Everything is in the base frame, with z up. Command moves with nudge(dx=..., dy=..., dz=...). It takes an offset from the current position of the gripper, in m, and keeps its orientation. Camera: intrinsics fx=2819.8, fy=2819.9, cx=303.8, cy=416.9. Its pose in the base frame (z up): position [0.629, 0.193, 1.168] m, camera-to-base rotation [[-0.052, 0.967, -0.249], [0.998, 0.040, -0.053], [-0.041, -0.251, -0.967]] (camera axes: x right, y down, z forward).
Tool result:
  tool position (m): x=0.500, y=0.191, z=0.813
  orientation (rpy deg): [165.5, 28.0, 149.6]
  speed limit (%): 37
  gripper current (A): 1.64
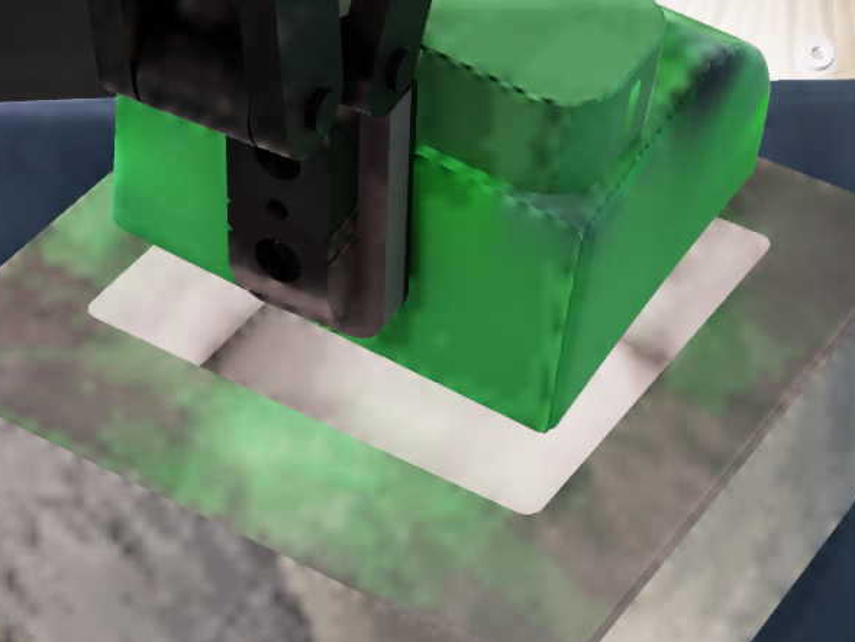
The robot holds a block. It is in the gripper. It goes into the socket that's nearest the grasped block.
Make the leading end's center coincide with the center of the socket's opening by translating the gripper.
nudge(dx=0.010, dy=0.000, dz=-0.002)
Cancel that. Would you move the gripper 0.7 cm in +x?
nudge(dx=0.007, dy=0.000, dz=0.000)
